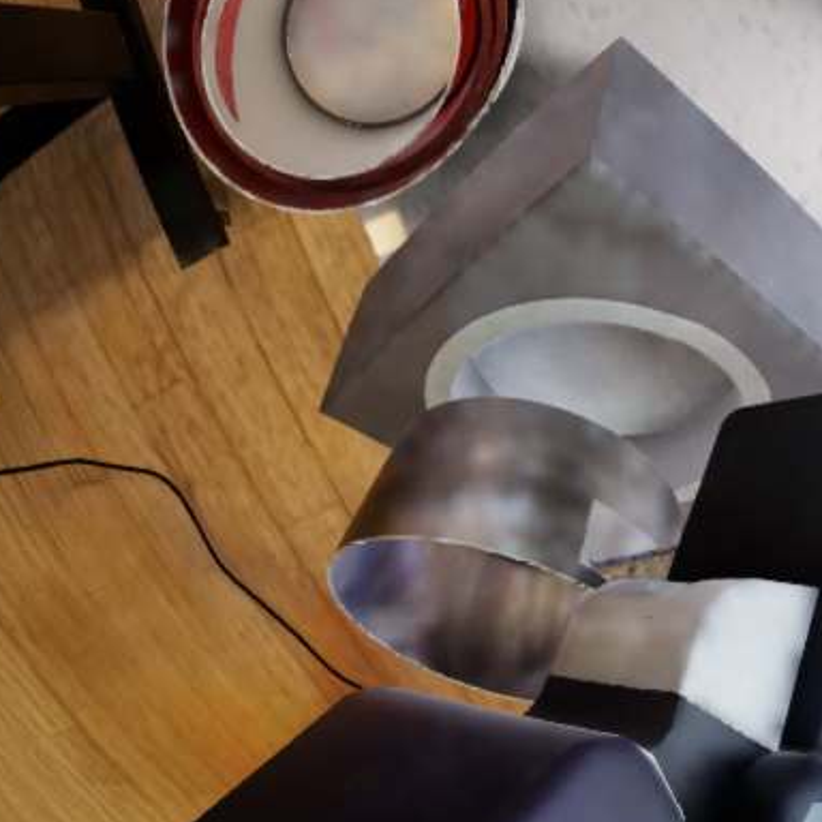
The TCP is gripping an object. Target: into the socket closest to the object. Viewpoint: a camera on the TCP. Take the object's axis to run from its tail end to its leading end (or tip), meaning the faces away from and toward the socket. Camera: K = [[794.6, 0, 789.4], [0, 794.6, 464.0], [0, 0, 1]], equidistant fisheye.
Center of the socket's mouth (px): (597, 422)
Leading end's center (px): (536, 494)
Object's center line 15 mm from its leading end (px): (514, 569)
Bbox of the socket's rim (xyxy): [451, 320, 744, 498]
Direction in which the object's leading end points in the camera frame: [0.07, -0.78, 0.62]
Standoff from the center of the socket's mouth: 17 mm
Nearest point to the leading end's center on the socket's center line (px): (589, 503)
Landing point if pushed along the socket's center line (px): (548, 412)
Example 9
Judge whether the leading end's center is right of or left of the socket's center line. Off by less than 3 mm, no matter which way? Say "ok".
Left
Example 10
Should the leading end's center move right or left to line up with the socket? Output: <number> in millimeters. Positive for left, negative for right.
-9
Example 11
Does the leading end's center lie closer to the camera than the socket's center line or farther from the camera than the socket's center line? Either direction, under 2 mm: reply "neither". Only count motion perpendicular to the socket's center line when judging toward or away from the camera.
neither
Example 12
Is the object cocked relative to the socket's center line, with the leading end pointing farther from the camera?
Yes
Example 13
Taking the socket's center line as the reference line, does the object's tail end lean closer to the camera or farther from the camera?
Closer
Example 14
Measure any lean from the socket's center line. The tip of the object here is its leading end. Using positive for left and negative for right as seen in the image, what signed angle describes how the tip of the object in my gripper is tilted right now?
-8°
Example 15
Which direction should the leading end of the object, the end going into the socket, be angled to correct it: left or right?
left
